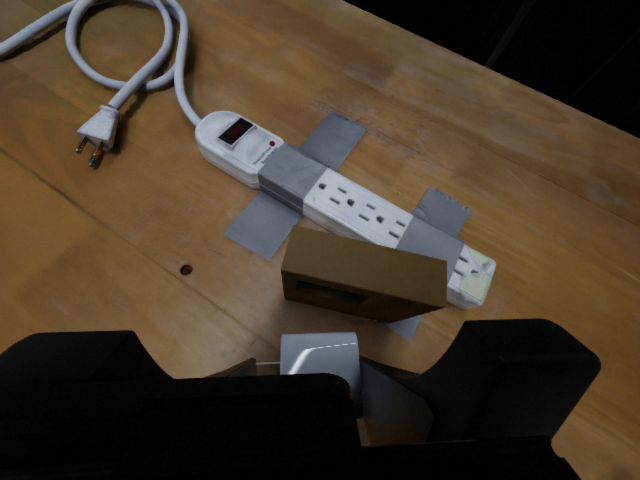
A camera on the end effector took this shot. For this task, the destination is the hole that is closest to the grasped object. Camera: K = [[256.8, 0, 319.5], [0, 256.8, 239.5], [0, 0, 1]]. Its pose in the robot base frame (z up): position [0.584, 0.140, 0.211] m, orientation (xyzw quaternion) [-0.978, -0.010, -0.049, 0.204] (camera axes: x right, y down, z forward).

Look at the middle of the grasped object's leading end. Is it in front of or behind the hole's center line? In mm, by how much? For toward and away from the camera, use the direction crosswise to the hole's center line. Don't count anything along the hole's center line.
Can't tell exactly from this view: probably between 2.0 mm behind and 14.0 mm behind. A closer look or another angle would help.
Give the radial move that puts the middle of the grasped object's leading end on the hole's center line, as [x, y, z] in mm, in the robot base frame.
[1.7, -0.4, 5.9]
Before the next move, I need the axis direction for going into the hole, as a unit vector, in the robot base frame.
[0.21, 0.98, 0.00]
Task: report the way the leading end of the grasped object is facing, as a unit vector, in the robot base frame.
[-0.04, 1.00, 0.00]
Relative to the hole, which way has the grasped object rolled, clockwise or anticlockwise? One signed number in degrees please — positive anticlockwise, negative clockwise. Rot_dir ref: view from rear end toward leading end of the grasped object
3
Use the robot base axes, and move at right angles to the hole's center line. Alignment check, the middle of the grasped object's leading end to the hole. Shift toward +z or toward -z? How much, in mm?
Hard to tell from this view: probably between 0.0 mm and 11.0 mm +z. I'd look again from closer, or from another side.
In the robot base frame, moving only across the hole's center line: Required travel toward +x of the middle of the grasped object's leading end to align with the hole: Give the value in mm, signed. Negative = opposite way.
1.7
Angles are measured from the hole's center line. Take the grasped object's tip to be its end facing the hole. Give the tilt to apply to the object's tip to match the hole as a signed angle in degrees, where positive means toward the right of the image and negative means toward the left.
+14°
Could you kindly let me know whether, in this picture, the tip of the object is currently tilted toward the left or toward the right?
The tip is tilted toward the left.
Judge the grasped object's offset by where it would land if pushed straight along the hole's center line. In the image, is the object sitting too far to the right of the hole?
No
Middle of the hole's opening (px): x=329, y=293
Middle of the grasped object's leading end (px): x=318, y=333
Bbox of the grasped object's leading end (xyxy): [281, 331, 355, 335]
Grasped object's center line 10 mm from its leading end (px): x=318, y=352
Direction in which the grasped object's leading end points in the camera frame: [-0.04, -0.92, 0.40]
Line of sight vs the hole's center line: 77 deg
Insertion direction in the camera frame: [0.20, -0.89, 0.41]
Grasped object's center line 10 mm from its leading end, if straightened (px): x=314, y=351
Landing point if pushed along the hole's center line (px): x=325, y=294
